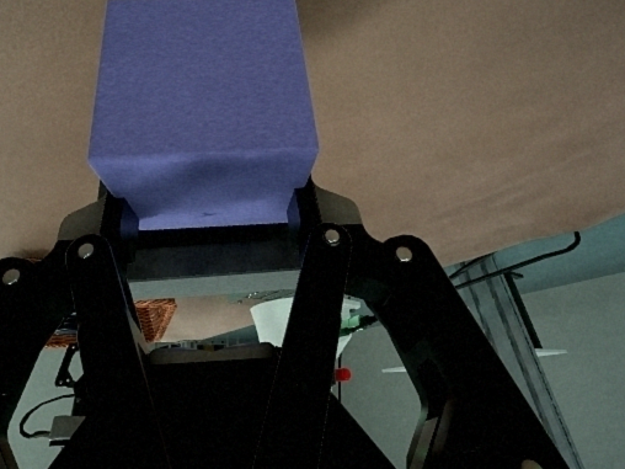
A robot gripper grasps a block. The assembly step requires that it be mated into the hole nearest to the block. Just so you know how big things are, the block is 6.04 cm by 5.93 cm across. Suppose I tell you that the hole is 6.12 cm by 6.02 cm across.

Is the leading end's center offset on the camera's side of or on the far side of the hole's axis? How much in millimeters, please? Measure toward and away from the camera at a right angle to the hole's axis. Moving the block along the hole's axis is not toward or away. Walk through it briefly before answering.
Leading end at (213, 159), hole at (196, 178)
Gap along the axis ≈ 9.7 mm
Pushed straight in, it lands at (214, 170)
Its miss has a component of 4.8 px away from the camera
Scale that way ≈ 1.97 px/mm
Offset = 4.8 / 1.97 = 2.4 mm
=> 2.4 mm to the far side

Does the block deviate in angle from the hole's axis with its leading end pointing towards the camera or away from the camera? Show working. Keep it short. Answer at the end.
If it were straight, the block would be seen about 31° from end-on
It's seen about 26° from end-on
Its back end leans 31 - 26 = 5° towards the camera, so its leading end points away from the camera
=> Away

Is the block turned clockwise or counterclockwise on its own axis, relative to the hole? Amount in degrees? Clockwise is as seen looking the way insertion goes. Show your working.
Across its leading end, its midline runs from (142, 162) to (283, 155)
Matched to the hole, that would run from (141, 163) to (283, 155)
So it's rolled about 1° clockwise
=> 1 degree clockwise
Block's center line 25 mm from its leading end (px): (209, 130)
